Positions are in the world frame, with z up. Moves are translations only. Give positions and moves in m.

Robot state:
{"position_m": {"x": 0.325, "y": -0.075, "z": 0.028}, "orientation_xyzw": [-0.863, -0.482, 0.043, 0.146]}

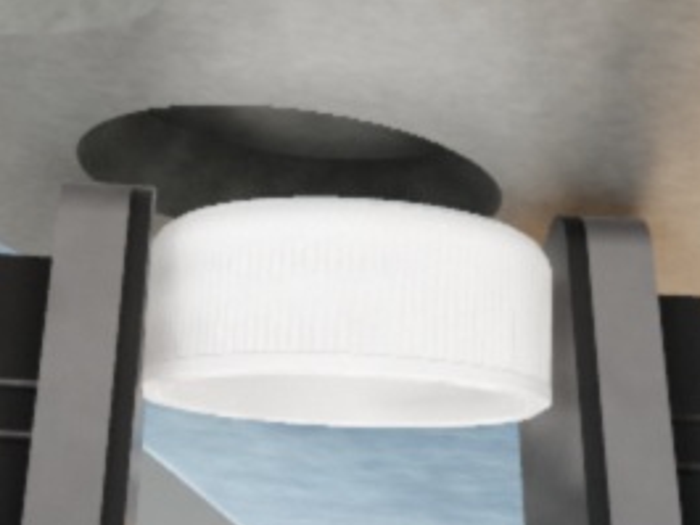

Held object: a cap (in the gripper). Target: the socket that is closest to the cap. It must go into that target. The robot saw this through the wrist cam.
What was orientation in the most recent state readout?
[-0.863, -0.482, 0.043, 0.146]

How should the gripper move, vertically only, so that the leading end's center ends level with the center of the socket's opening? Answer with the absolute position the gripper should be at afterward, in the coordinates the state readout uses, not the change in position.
{"x": 0.325, "y": -0.075, "z": 0.025}
